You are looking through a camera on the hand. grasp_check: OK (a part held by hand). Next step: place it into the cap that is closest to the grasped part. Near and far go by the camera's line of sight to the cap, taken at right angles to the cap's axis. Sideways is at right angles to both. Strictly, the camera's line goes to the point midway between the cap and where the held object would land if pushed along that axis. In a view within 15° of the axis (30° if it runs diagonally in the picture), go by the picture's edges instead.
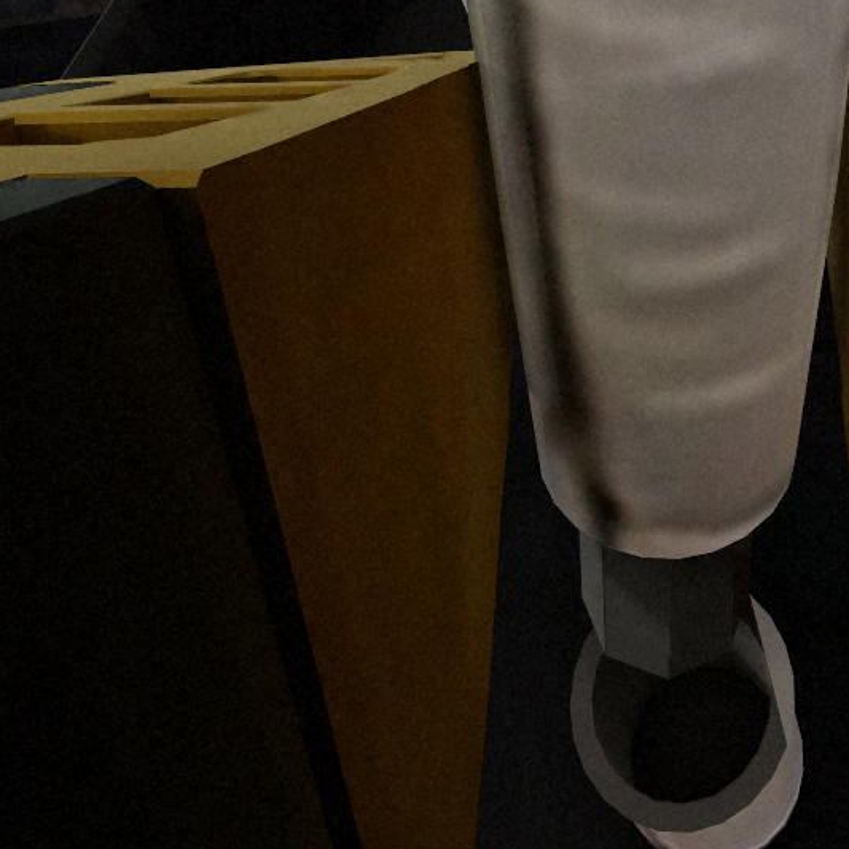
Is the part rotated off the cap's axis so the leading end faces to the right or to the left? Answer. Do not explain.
left

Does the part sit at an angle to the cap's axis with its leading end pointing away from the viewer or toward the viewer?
toward

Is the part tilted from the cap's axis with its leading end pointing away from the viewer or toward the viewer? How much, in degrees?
9° toward

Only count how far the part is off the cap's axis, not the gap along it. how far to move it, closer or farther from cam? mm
closer, 6.8 mm

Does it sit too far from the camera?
Yes.
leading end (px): x=665, y=595
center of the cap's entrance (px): x=681, y=692
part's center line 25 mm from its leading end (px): x=665, y=427
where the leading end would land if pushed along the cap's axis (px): x=674, y=618
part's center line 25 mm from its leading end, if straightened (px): x=623, y=487
